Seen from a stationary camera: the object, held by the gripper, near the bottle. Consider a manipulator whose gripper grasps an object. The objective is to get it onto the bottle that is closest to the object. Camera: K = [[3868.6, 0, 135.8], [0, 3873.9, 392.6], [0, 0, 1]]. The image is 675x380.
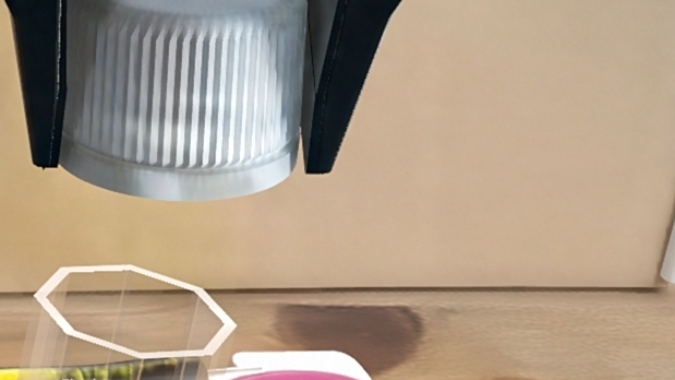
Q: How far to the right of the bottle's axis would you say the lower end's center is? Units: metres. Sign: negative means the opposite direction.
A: +0.0005
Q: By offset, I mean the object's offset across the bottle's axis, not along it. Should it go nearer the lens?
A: Yes
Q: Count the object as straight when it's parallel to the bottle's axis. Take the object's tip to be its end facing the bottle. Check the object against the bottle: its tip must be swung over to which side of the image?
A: Left
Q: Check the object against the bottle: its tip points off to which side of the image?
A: Right
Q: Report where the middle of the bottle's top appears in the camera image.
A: [135, 310]
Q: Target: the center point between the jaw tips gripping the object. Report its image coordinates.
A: [173, 98]
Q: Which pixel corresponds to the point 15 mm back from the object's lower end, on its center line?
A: [180, 41]
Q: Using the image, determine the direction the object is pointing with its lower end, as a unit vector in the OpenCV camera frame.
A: [-0.05, 0.89, 0.45]
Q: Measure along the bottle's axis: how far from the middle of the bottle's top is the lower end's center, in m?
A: 0.0208 m
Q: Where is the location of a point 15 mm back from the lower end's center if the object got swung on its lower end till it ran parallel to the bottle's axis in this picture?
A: [197, 44]
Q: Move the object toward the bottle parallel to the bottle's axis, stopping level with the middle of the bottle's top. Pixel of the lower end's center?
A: [143, 294]
